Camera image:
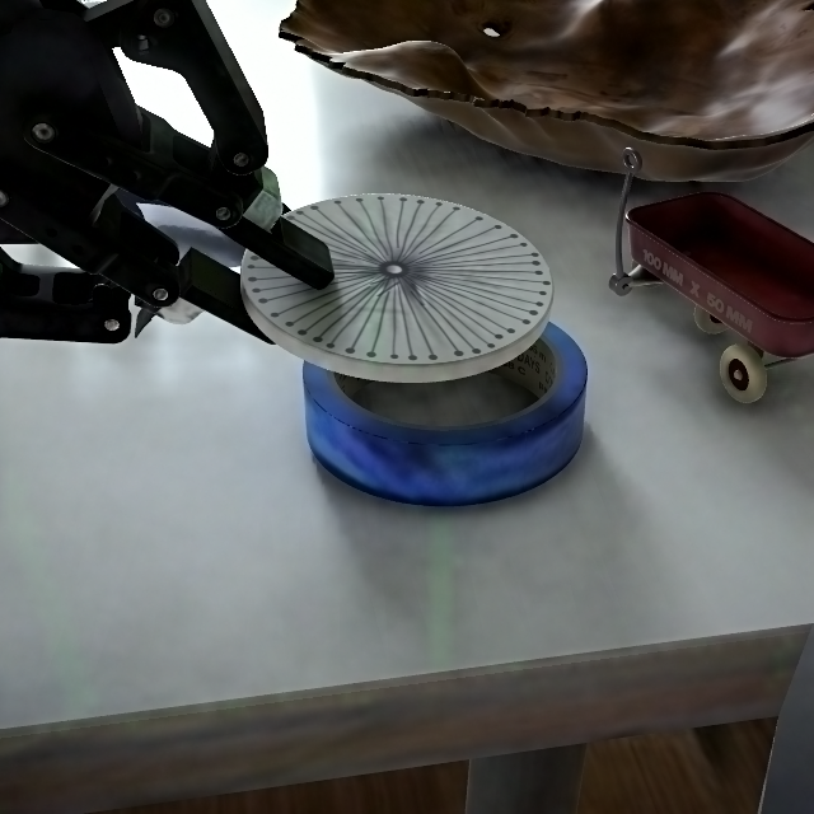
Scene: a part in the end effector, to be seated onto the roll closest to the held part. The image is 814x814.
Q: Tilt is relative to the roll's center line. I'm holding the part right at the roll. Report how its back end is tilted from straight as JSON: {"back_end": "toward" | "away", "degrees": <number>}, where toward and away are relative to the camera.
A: {"back_end": "toward", "degrees": 5}
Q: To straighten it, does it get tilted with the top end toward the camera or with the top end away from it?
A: Top away
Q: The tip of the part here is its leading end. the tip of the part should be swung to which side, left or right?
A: right
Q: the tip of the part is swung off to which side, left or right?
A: left
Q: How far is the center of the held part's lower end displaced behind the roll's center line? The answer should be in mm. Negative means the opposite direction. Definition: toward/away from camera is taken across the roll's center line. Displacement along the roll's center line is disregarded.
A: 6
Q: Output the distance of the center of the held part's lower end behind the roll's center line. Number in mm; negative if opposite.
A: 6
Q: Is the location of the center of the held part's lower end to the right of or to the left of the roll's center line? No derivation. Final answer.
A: left
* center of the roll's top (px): (444, 363)
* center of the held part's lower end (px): (396, 290)
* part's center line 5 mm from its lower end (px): (397, 278)
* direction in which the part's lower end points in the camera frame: [-0.07, 0.78, 0.62]
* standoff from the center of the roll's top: 25 mm
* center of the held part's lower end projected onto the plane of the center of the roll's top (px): (397, 355)
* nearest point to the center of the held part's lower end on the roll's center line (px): (445, 299)
